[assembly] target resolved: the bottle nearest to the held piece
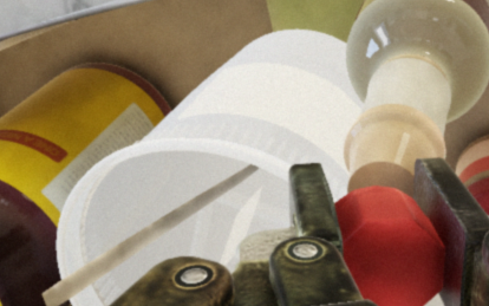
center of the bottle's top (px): (383, 193)
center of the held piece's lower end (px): (373, 235)
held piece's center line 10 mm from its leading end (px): (383, 259)
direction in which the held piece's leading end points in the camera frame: [-0.11, -0.32, 0.94]
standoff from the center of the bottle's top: 16 mm
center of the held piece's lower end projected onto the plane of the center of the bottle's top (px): (383, 195)

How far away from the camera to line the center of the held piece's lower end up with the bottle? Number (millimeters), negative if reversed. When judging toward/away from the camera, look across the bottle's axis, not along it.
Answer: -1

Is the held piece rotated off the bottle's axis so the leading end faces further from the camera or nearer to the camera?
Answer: further

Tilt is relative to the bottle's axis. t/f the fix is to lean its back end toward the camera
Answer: false

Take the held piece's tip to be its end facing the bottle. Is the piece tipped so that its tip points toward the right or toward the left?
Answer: Its tip points toward the left.
